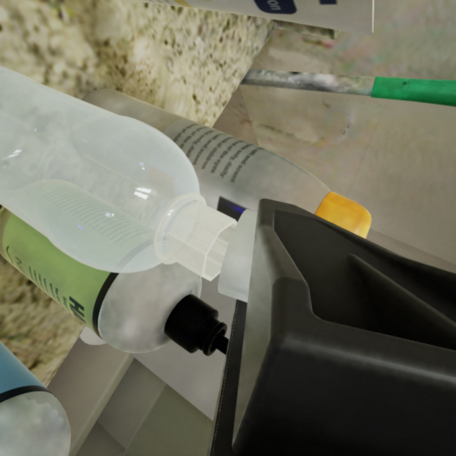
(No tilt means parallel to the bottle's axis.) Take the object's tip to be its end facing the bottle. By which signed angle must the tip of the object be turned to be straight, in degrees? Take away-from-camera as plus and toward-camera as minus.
+11.6°
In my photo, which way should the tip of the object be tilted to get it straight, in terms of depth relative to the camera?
Away from the camera
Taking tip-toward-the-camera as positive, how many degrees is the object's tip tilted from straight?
11.6 degrees
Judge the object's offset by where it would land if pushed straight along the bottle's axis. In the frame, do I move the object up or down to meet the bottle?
down
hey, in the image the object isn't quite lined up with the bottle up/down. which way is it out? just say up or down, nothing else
up
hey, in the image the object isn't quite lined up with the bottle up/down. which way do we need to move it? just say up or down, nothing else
down
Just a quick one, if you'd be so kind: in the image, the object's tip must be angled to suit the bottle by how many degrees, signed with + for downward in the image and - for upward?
-9.4°
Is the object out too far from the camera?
No
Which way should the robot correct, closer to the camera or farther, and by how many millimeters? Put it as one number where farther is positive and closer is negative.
+2.0 mm
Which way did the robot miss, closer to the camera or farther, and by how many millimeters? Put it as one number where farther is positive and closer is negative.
-2.0 mm
